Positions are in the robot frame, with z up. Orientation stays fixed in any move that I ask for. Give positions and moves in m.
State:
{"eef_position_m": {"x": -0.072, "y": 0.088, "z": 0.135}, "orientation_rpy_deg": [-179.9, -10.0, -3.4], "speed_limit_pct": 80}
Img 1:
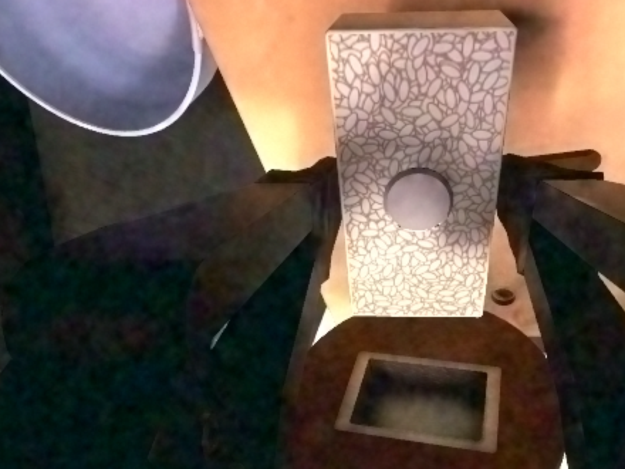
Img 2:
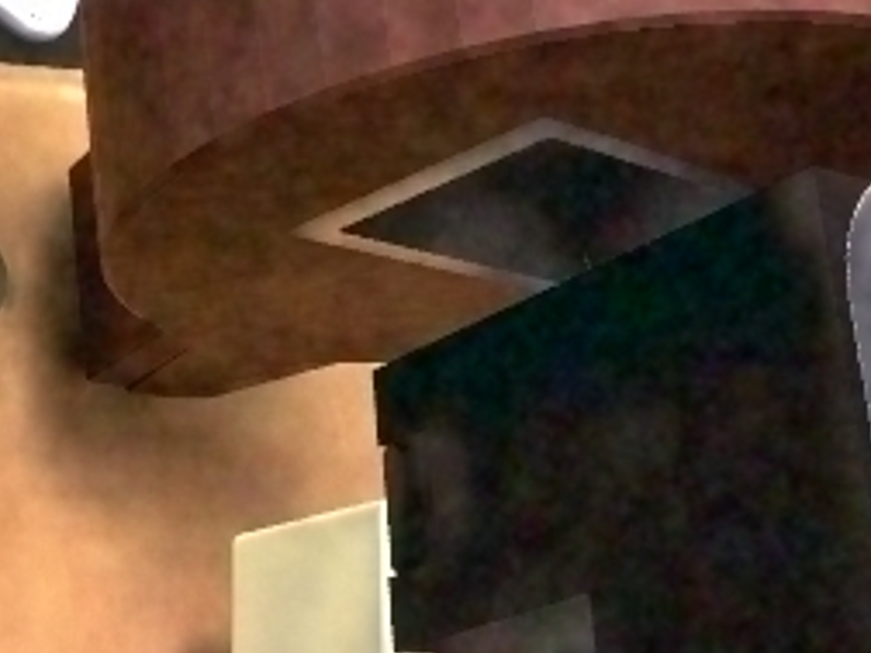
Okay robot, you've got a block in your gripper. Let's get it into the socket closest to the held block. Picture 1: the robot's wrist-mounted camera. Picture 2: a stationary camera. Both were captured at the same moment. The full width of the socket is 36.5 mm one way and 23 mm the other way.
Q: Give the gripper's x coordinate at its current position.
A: -0.072
